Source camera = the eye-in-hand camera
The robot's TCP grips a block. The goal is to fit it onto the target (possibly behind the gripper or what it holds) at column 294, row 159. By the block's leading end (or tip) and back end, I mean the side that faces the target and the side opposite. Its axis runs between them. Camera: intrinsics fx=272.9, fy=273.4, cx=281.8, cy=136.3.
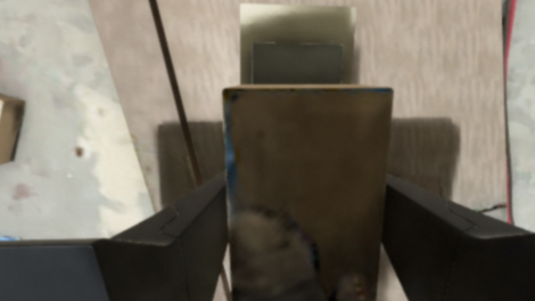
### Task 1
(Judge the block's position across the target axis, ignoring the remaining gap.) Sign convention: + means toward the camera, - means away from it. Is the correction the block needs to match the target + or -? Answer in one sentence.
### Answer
The correction is +.
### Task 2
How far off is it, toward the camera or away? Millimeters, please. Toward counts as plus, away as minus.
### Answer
-3.0 mm
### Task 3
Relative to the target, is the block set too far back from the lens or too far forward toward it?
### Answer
Too far back from the lens, 3.0 mm.
